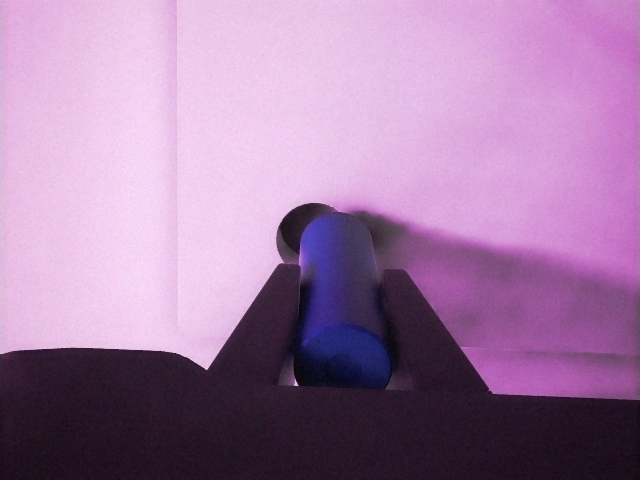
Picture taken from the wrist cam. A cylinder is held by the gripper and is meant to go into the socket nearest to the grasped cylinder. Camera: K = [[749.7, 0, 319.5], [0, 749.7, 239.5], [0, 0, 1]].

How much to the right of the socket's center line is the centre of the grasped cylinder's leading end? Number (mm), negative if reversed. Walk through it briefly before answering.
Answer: Leading end at (336, 244), socket at (314, 240)
Gap along the axis ≈ 4.5 mm
Pushed straight in, it lands at (335, 239)
Its miss has a component of 21.1 px right
Scale that way ≈ 4.5 px/mm
Offset = 21.1 / 4.5 = 4.7 mm
Final answer: +4.7
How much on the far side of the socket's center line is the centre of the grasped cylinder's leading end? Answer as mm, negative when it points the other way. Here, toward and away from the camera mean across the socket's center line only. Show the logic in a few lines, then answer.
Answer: Leading end at (336, 244), socket at (314, 240)
Gap along the axis ≈ 4.5 mm
Pushed straight in, it lands at (335, 239)
Its miss has a component of 0.3 px to the near side
Scale that way ≈ 4.34 px/mm
Offset = 0.3 / 4.34 = 0.1 mm
Final answer: -0.1
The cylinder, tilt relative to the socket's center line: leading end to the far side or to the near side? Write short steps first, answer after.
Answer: If it were straight, the cylinder would be seen about 16° from end-on
It's seen about 23° from end-on
Its tail end leans 23 - 16 = 7° to the far side, so its leading end points to the near side
Final answer: near side
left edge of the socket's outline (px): (276, 241)
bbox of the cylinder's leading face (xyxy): [300, 211, 372, 277]
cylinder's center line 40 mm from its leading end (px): (341, 339)
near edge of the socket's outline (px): (313, 202)
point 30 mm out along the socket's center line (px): (314, 284)
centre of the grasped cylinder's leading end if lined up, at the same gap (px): (314, 245)
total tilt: 7°
